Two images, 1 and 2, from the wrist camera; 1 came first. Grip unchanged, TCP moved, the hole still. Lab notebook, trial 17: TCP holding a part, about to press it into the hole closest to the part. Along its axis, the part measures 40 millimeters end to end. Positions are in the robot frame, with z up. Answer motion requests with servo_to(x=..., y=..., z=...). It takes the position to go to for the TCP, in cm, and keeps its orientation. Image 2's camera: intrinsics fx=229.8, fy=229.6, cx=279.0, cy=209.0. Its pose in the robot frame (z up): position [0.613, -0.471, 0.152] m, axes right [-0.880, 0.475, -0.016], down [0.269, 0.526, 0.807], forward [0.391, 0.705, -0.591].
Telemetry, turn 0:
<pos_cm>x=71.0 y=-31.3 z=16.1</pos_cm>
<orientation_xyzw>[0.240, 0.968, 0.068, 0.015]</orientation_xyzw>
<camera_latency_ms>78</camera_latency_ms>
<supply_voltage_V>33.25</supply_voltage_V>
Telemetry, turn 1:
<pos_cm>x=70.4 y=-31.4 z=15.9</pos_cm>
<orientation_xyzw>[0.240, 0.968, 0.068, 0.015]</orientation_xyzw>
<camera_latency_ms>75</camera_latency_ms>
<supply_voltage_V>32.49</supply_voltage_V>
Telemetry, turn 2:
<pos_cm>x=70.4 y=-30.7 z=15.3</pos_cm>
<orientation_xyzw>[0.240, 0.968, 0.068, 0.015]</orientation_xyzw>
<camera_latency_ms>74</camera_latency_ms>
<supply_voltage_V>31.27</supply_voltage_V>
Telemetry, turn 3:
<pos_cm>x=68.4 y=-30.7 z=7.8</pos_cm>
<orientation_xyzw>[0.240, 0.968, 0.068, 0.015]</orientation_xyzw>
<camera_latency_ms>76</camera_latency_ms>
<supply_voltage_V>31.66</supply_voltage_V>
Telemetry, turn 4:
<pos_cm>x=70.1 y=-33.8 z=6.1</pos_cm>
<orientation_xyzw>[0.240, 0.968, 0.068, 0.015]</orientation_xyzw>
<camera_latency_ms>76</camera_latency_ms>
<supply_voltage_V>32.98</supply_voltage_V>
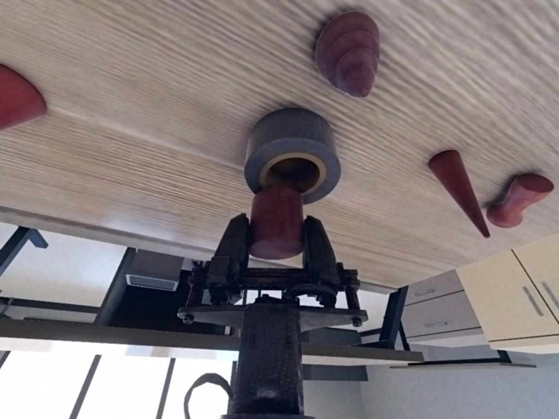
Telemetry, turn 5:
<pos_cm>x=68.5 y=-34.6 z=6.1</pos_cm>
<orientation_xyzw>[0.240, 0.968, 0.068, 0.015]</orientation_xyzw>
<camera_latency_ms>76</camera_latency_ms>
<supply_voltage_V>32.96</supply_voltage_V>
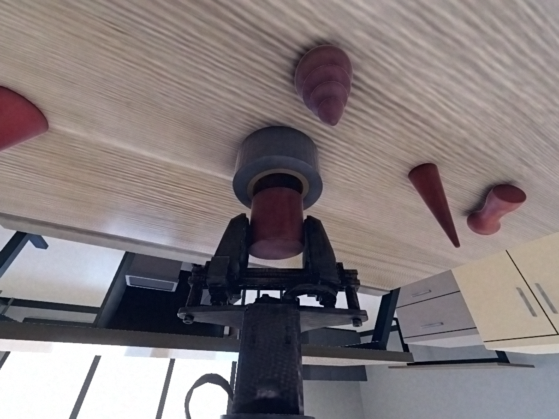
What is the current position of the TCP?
x=68.5 y=-34.6 z=6.1
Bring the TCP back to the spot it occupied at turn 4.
servo_to(x=70.1, y=-33.8, z=6.1)
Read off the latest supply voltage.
32.96 V
